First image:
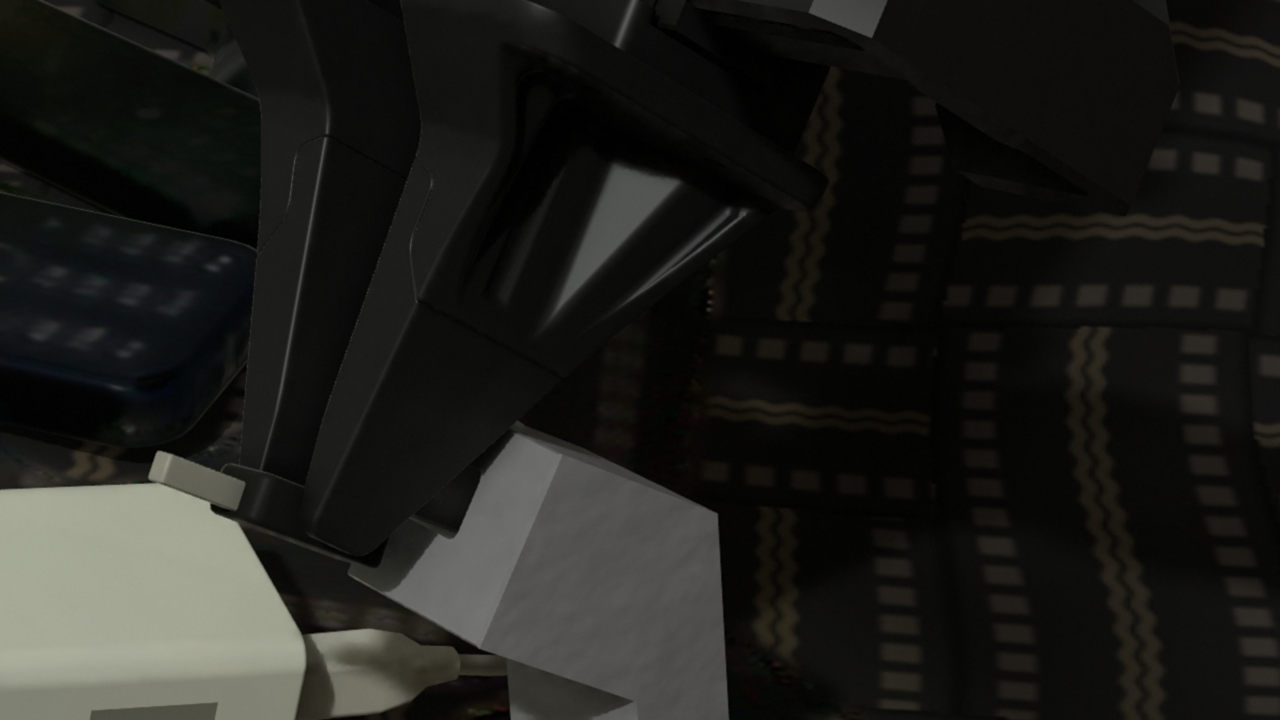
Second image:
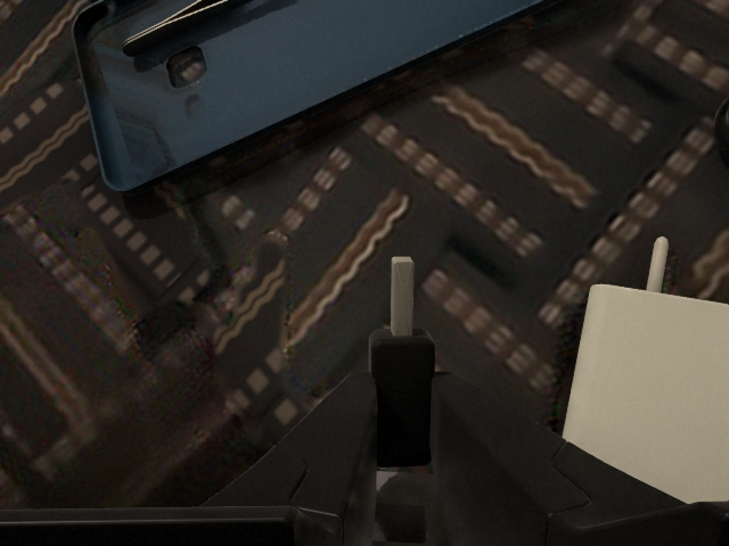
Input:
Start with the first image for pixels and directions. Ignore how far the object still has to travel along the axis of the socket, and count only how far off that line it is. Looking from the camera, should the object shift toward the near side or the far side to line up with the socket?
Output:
Near side
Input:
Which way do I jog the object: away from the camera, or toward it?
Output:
toward
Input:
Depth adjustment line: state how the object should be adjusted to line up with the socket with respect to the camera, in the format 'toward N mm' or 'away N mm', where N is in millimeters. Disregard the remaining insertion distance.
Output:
toward 3.0 mm
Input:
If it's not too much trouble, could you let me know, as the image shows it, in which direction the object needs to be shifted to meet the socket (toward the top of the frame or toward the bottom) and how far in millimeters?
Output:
Toward the top of the frame, 9.6 mm
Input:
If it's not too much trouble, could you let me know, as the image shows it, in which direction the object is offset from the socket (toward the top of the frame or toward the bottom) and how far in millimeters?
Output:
Toward the bottom of the frame, 9.6 mm
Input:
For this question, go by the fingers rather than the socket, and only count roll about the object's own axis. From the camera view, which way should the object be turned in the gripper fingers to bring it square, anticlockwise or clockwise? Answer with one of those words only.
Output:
clockwise
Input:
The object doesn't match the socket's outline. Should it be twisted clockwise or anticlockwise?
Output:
clockwise
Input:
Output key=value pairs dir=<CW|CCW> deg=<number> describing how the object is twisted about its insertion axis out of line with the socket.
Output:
dir=CCW deg=8.4
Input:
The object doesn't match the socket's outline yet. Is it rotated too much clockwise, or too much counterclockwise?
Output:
It's rotated too much counterclockwise.
